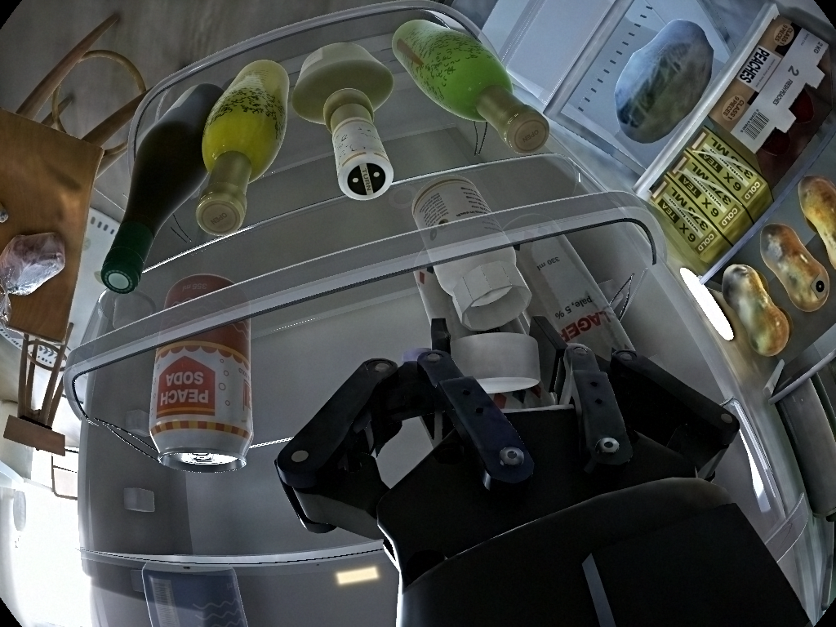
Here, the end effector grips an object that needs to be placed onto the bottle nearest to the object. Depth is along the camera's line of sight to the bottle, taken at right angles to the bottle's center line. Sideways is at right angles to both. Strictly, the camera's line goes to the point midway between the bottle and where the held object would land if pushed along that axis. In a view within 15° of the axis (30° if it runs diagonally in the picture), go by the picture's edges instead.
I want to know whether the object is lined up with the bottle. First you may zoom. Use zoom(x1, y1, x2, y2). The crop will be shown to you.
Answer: zoom(400, 220, 600, 420)
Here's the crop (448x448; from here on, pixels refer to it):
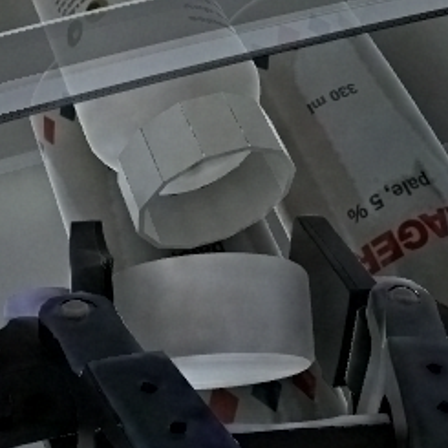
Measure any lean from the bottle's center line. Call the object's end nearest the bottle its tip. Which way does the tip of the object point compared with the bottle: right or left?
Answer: Right
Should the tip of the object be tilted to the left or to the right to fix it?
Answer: The tip should be tilted to the left.
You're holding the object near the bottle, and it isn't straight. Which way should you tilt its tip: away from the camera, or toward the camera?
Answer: away
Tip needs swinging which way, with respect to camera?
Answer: Away from the camera.
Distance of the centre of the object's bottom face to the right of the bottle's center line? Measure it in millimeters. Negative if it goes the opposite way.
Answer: -9.9
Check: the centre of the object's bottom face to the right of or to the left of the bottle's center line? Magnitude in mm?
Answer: 9.9 mm left
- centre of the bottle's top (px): (217, 202)
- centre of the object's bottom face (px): (203, 286)
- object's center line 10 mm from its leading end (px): (206, 332)
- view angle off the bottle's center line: 62 degrees
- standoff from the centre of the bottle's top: 17.8 mm
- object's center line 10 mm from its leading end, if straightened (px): (219, 328)
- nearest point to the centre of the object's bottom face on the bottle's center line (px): (247, 270)
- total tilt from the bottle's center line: 18 degrees
